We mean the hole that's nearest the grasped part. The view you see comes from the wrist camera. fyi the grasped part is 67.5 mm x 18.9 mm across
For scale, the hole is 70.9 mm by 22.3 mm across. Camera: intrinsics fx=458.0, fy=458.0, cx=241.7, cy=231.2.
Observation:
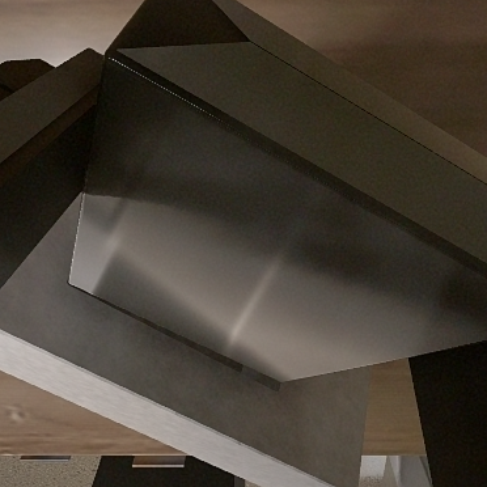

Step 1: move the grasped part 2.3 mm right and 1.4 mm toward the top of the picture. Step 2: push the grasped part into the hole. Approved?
No. Swing the grasped part's rear end 7.3° right and 5.9° toward the top of the picture, pivoting on its leading end. Then make that move, and slide it straight in.
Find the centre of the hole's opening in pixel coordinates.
(192, 308)
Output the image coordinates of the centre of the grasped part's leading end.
(191, 306)
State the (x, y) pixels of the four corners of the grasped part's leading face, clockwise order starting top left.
(99, 227), (298, 326), (281, 384), (66, 283)
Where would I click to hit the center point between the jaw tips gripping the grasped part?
(291, 220)
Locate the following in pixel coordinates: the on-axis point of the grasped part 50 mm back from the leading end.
(260, 248)
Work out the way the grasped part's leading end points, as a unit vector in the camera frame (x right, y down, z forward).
[-0.37, 0.37, 0.85]
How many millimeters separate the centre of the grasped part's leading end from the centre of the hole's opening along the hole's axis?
5.0 mm
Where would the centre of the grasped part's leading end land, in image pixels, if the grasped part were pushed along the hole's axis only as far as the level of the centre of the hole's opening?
(184, 311)
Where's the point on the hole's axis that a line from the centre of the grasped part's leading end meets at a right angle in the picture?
(199, 303)
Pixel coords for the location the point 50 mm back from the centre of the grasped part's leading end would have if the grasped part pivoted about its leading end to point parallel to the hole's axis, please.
(288, 232)
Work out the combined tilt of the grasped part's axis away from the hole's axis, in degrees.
9.4°
